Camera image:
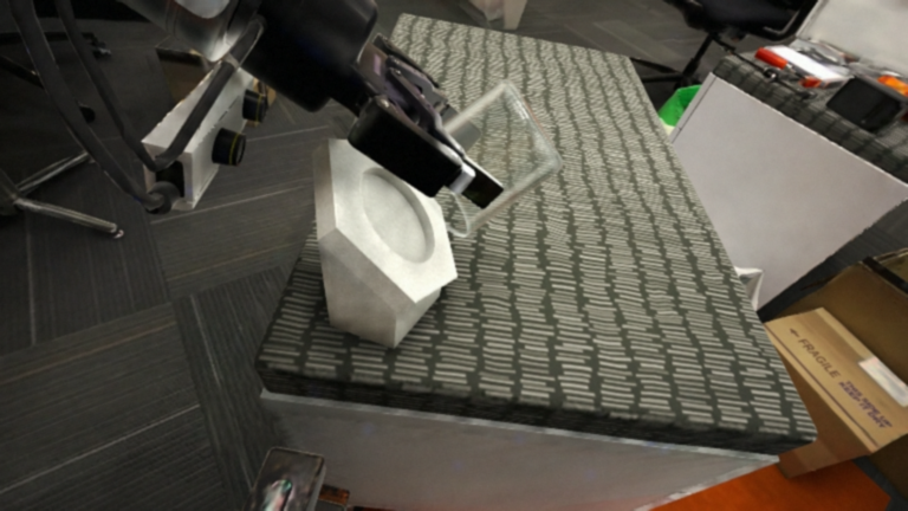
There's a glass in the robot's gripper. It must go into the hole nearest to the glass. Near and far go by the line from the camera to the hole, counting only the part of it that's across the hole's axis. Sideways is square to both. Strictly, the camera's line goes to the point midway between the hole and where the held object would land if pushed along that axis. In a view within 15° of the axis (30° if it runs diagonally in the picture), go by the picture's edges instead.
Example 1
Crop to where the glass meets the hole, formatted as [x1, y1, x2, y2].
[300, 50, 610, 360]
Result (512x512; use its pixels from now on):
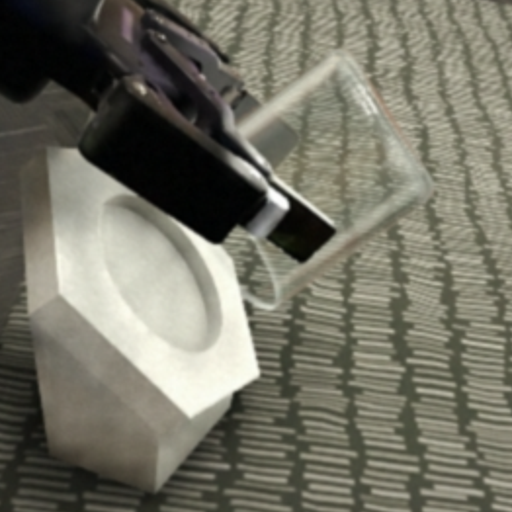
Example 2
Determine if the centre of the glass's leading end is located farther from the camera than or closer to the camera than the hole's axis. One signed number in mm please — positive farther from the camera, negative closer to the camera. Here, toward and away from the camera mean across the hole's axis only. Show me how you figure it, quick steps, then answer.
Leading end at (226, 238), hole at (165, 272)
Gap along the axis ≈ 30.0 mm
Pushed straight in, it lands at (179, 268)
Its miss has a component of 13.9 px farther from the camera
Scale that way ≈ 1.0 px/mm
Offset = 13.9 / 1.0 = 13.9 mm
So: 13.9
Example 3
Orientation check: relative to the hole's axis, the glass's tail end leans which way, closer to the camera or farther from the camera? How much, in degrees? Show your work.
If it were straight, the glass would be seen about 66° from end-on
It's seen about 74° from end-on
Its tail end leans 74 - 66 = 8° farther from the camera, so its leading end points closer to the camera
So: farther, 8 degrees
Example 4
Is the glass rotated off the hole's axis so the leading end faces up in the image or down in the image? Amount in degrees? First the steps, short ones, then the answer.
Leading end at (226, 238)
50 mm back along its center line: (313, 176)
If it were straight, that would be at (313, 182)
The difference has a component of 5.7 px up in the image
At about 2.27 px/mm, that's 5.7 / 2.27 = 2.5 mm
Its tail end leans asin(2.5 / 50) = 3° that way, so its leading end points down in the image
So: down, 3 degrees
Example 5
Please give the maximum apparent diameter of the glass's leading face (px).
172 px
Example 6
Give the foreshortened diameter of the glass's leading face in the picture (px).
48 px
